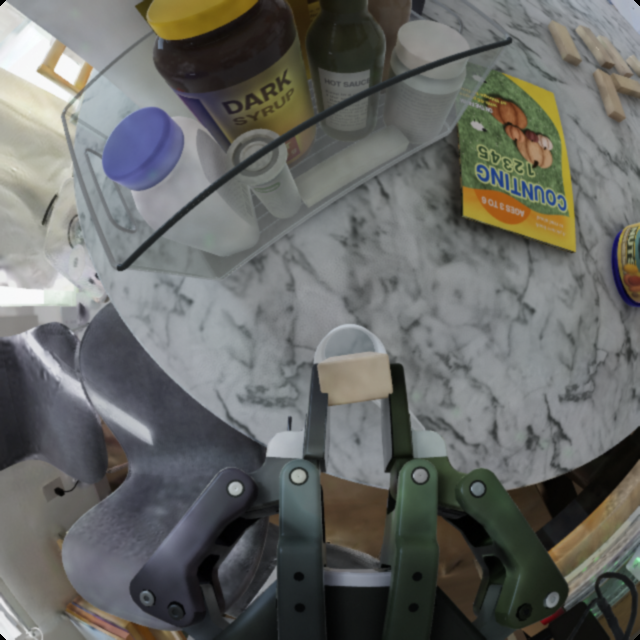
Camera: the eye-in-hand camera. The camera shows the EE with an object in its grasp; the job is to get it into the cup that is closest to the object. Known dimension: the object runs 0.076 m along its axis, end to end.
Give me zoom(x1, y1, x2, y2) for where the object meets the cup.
zoom(280, 320, 430, 470)
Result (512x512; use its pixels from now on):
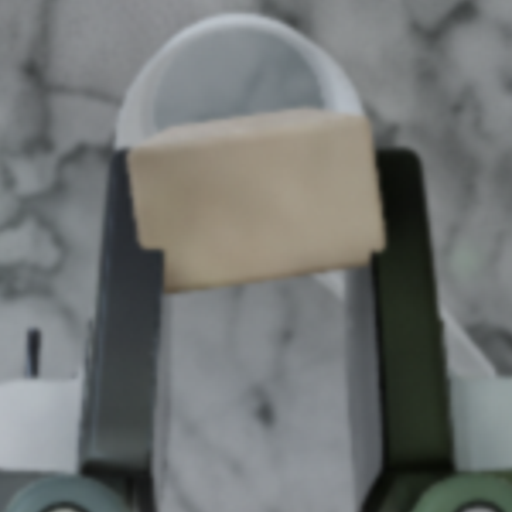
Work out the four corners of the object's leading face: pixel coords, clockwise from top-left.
[166, 127], [309, 106], [322, 194], [179, 215]
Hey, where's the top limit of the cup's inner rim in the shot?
[243, 27]
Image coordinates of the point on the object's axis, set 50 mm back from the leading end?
[251, 186]
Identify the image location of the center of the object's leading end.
[244, 161]
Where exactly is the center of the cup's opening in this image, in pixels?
[242, 149]
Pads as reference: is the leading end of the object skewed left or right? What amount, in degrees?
Right, 0.4°
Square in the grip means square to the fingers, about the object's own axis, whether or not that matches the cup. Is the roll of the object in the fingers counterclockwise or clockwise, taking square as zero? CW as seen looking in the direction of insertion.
Counterclockwise
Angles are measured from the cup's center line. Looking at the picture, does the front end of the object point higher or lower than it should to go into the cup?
lower
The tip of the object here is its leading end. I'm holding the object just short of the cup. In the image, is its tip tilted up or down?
Down
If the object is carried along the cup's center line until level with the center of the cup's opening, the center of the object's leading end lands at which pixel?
[243, 147]
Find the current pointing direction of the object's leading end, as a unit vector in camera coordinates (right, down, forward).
[0.08, 0.09, 0.99]
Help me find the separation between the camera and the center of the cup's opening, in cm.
19.6 cm
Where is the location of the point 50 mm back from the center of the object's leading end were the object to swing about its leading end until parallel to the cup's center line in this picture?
[252, 237]
